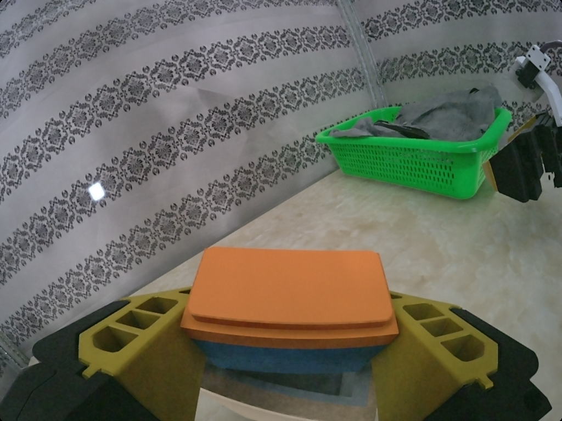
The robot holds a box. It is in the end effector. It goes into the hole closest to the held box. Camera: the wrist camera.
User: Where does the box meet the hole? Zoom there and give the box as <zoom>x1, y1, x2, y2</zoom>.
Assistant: <zoom>130, 131, 420, 421</zoom>
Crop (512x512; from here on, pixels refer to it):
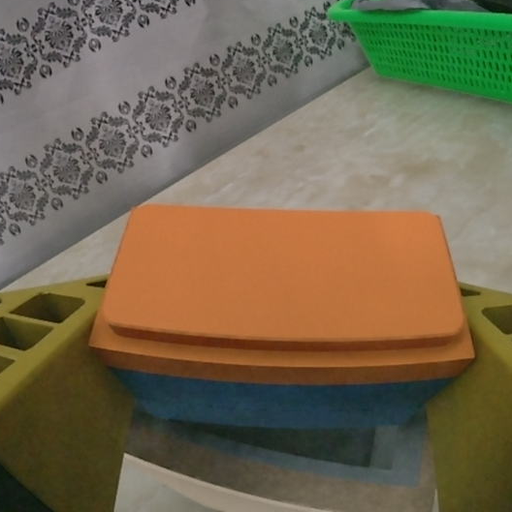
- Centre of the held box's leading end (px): (279, 372)
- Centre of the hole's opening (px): (278, 387)
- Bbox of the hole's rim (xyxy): [139, 304, 407, 470]
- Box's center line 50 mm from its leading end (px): (284, 275)
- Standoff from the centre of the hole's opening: 4.4 mm
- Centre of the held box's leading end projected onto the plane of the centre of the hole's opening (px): (279, 377)
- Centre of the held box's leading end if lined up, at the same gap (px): (279, 382)
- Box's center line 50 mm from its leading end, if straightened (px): (288, 277)

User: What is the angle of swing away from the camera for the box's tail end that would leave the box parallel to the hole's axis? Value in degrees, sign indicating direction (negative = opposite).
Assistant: 0

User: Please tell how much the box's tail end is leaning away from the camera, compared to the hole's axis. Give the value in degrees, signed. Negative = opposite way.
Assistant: 0

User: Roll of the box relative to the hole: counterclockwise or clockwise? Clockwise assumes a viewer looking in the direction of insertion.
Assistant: Counterclockwise

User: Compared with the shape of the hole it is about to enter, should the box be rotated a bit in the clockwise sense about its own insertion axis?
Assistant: Yes

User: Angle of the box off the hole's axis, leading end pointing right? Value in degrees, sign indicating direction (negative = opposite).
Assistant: 1

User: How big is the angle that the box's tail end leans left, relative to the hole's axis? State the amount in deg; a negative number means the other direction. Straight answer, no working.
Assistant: 1

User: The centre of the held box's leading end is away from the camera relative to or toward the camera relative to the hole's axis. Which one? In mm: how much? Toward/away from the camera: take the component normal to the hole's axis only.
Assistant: Away, 3.1 mm

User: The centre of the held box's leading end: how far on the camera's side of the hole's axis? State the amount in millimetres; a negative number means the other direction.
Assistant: -3.1
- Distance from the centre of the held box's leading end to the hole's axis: 3.1 mm
